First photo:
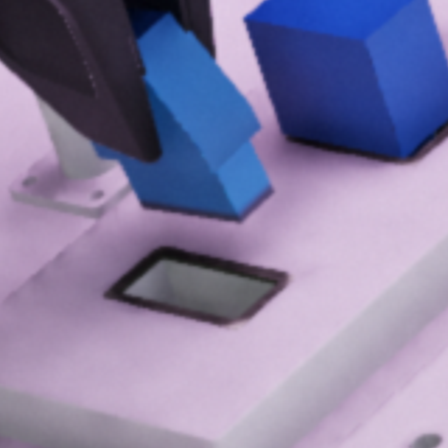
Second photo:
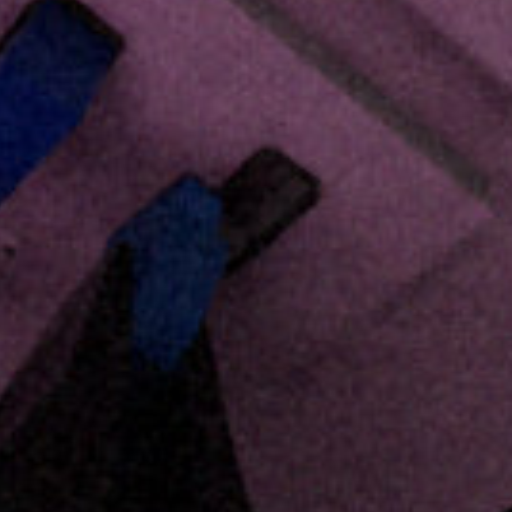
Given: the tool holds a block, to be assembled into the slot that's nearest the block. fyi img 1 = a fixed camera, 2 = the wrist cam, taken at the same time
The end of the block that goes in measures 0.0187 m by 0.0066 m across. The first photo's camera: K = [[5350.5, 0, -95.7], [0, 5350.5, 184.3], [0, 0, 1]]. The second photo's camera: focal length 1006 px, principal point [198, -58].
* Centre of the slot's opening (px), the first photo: [197, 286]
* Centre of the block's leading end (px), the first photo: [208, 199]
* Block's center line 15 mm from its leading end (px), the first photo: [158, 102]
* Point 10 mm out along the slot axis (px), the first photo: [173, 219]
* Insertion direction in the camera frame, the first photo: [0.32, 0.82, 0.47]
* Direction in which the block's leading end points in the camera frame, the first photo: [0.42, 0.80, 0.43]
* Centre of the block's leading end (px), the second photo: [165, 215]
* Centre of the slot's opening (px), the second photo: [246, 213]
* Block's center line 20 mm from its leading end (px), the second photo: [134, 331]
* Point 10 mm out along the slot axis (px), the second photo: [237, 260]
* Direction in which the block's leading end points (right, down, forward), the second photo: [0.17, -0.50, 0.85]
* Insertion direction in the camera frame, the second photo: [0.16, -0.39, 0.90]
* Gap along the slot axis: 5.2 mm
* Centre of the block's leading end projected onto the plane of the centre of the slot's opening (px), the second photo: [172, 192]
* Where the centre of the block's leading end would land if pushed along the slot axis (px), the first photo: [220, 234]

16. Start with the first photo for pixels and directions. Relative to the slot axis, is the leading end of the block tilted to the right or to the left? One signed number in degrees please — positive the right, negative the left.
6

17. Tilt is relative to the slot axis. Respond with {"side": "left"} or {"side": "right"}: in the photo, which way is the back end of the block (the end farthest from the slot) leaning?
{"side": "left"}

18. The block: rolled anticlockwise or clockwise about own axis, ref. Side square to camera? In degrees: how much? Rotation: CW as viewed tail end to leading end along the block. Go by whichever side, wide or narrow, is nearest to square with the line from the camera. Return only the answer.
Anticlockwise, 33 degrees

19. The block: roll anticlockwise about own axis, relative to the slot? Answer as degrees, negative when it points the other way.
-2

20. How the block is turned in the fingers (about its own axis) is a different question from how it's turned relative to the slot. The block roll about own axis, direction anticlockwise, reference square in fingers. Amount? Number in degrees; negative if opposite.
-1

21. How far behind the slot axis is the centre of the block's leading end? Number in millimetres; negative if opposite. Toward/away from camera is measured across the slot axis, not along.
10.2

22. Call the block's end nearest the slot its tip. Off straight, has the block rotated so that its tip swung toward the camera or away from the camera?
Toward the camera

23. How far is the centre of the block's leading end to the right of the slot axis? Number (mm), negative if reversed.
4.8

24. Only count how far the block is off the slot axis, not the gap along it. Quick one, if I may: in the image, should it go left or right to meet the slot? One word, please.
left
